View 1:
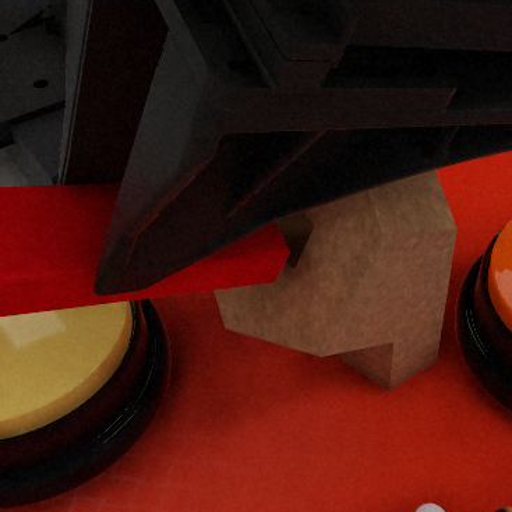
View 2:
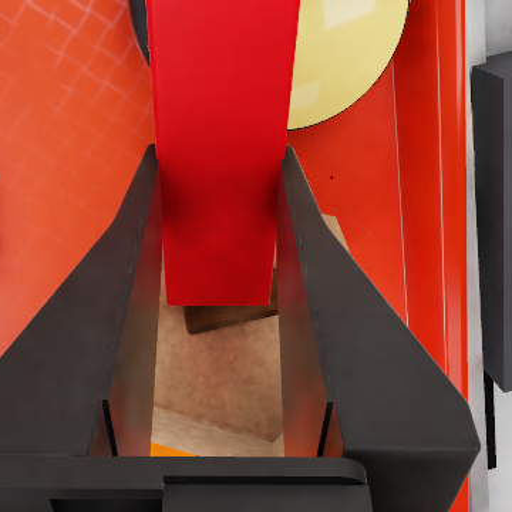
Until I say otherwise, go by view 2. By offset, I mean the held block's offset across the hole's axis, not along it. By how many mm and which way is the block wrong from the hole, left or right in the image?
4.2 mm left

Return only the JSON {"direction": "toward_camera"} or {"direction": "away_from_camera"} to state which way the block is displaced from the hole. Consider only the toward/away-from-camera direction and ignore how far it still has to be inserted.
{"direction": "away_from_camera"}

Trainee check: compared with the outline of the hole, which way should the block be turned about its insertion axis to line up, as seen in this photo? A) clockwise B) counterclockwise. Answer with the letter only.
B

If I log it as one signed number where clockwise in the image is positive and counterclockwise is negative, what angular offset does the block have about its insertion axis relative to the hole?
11°

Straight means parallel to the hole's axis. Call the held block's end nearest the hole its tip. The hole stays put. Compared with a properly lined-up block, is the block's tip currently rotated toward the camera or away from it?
The tip is rotated 9° toward the camera.

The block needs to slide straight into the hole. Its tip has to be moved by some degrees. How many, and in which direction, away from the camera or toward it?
9 degrees, away from the camera.

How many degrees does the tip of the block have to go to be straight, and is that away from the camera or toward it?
9°, away from the camera

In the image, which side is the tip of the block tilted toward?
Left

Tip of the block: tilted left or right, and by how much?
Left by 7°

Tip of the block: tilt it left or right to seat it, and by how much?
Right by 7°
